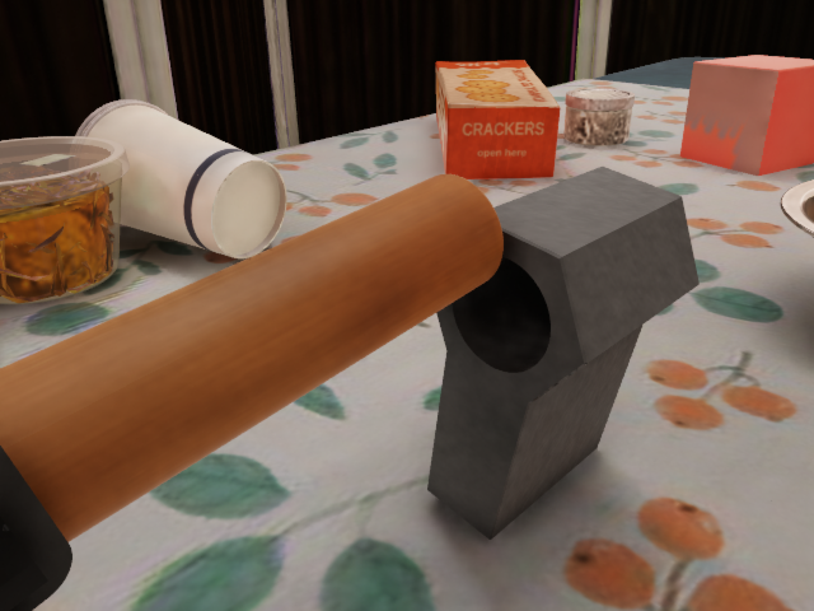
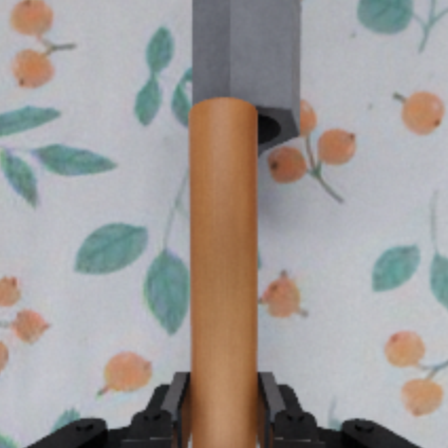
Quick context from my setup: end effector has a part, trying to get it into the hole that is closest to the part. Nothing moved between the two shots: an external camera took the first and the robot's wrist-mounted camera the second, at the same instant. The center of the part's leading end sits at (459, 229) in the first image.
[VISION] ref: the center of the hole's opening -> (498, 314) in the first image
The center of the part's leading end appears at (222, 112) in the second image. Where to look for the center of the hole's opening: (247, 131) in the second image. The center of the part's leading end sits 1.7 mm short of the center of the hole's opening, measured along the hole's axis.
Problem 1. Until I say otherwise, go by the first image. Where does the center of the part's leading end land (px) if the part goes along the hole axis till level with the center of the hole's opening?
(464, 227)

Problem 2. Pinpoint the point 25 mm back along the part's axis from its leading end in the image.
(379, 272)

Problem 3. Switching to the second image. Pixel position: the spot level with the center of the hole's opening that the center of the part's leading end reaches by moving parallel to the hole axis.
(222, 107)

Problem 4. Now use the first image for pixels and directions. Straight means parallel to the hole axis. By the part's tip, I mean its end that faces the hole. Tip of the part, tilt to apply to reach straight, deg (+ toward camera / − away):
-2.3°

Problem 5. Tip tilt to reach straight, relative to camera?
2.3° away from the camera.

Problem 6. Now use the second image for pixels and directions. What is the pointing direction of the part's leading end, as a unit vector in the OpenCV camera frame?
[-0.01, -0.99, -0.11]

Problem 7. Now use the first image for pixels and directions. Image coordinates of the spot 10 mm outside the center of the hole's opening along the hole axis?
(470, 330)

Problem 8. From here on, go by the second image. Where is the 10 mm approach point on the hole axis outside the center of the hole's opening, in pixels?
(246, 155)
